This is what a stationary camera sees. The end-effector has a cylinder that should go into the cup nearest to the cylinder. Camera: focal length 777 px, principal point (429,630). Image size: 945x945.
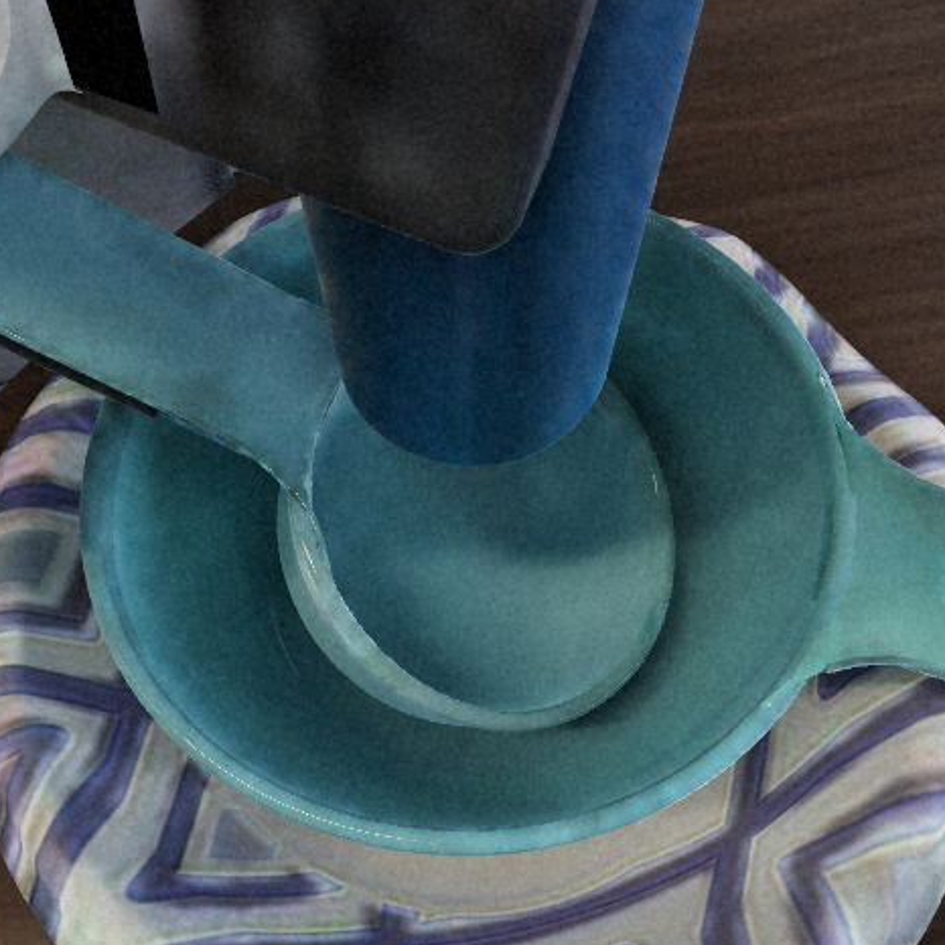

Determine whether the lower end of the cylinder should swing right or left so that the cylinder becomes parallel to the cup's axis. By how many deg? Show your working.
Lower end at (473,353)
10 mm back along its center line: (474,286)
If it were straight, that would be at (474,287)
The difference has a component of 0.2 px left
At about 9.92 px/mm, that's 0.2 / 9.92 = 0.0 mm
Its back end leans asin(0.0 / 10) = 0° that way
Final answer: 0°
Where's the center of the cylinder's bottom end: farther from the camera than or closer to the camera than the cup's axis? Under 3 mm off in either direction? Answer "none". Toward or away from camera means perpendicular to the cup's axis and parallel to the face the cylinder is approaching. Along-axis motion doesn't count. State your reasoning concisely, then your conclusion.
Lower end at (473,353), cup at (461,460)
Gap along the axis ≈ 7.3 mm
Pushed straight in, it lands at (472,392)
Its miss has a component of 67.1 px farther from the camera
Scale that way ≈ 7.16 px/mm
Offset = 67.1 / 7.16 = 9.4 mm
Final answer: Farther
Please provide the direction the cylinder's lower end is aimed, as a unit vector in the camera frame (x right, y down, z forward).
[0.04, 0.34, 0.94]
